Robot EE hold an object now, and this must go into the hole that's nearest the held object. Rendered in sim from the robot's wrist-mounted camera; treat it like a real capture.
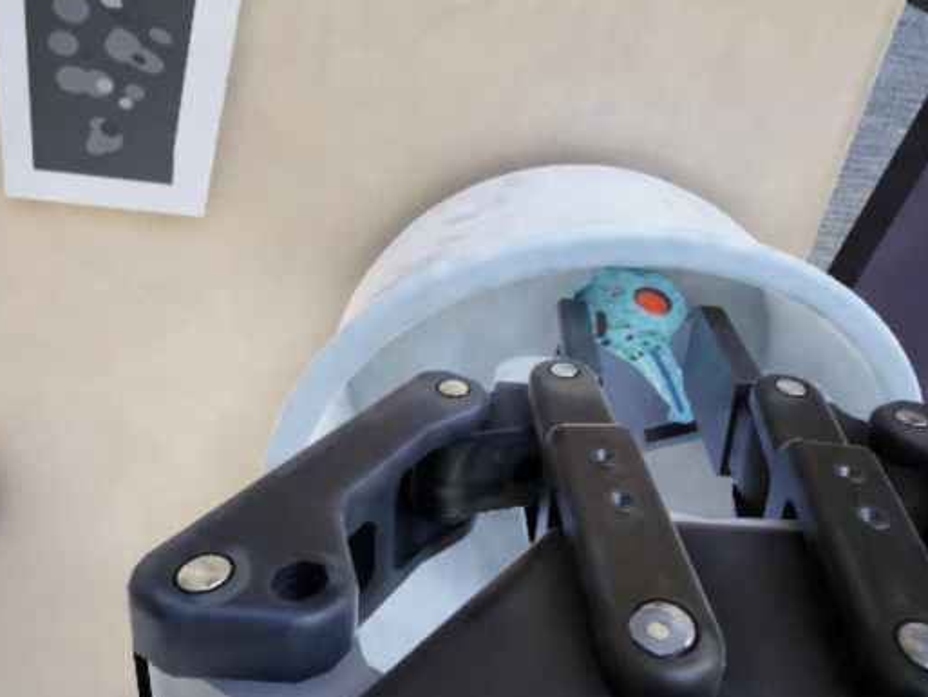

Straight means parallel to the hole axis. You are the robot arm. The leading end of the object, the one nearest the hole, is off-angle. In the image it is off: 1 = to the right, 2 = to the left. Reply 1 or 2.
1
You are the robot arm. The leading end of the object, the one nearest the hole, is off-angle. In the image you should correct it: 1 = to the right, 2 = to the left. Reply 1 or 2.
2
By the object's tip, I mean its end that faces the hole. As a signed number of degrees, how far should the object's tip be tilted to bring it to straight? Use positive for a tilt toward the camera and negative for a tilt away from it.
+4°
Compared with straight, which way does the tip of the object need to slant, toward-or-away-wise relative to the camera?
Toward the camera
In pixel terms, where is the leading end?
(689, 421)
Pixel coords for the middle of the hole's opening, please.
(682, 427)
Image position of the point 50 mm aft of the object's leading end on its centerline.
(611, 285)
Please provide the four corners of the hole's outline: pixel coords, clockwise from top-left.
(643, 430), (719, 411), (723, 425), (645, 444)
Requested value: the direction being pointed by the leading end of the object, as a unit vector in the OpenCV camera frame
[0.46, 0.71, 0.53]
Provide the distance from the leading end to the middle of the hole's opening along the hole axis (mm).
1.4 mm
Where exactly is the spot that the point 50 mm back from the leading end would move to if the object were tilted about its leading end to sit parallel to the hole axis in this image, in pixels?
(633, 267)
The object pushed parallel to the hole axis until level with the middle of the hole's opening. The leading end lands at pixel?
(691, 424)
